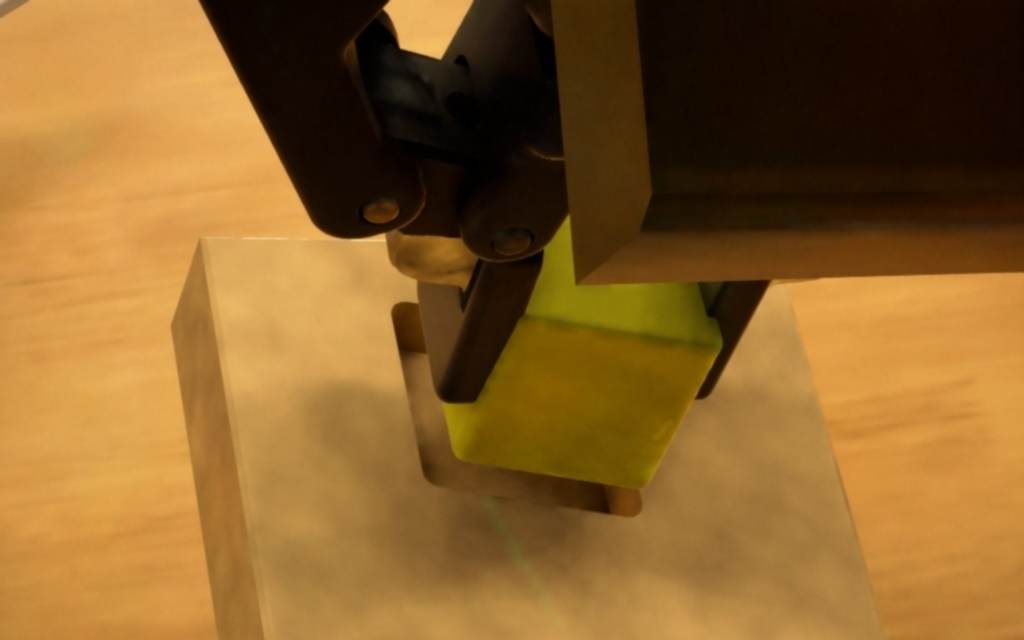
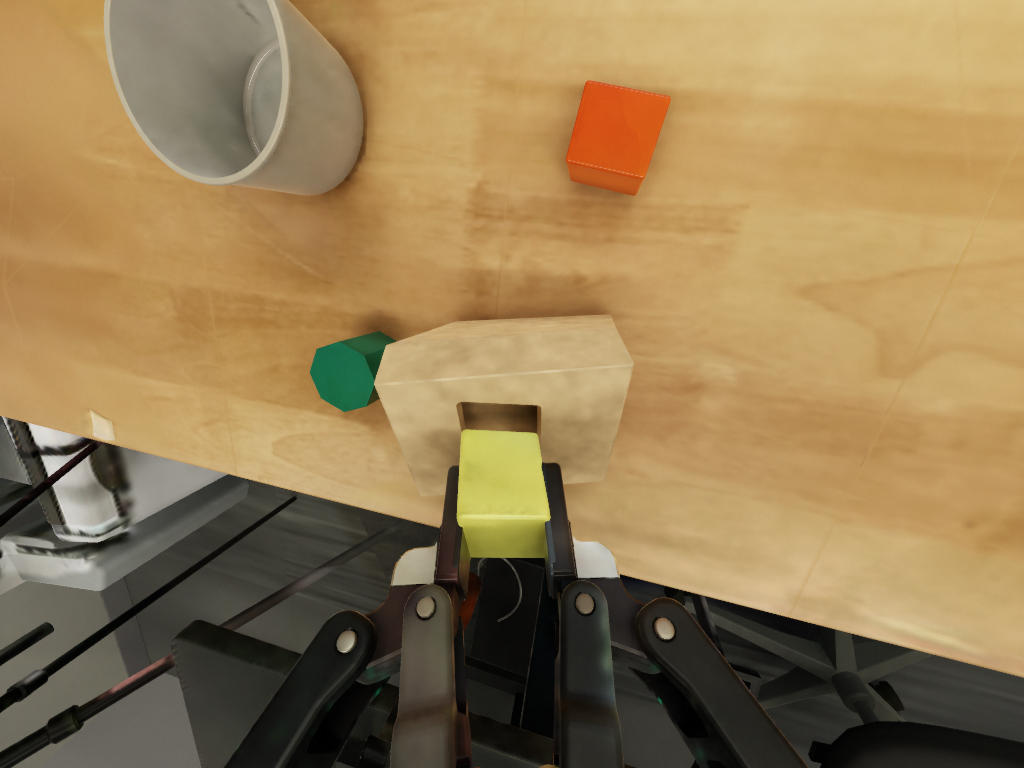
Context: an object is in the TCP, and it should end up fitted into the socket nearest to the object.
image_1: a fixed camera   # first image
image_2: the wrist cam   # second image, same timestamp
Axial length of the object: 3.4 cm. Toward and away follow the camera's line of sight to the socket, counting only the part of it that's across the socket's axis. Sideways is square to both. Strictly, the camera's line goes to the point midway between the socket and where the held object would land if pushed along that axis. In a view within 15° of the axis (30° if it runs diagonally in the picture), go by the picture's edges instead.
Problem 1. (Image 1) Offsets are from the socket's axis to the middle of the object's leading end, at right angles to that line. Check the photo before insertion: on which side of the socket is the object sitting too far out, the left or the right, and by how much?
The right, 1.4 mm
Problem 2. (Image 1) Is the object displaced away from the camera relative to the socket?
No
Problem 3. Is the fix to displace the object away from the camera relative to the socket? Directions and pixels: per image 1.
Yes
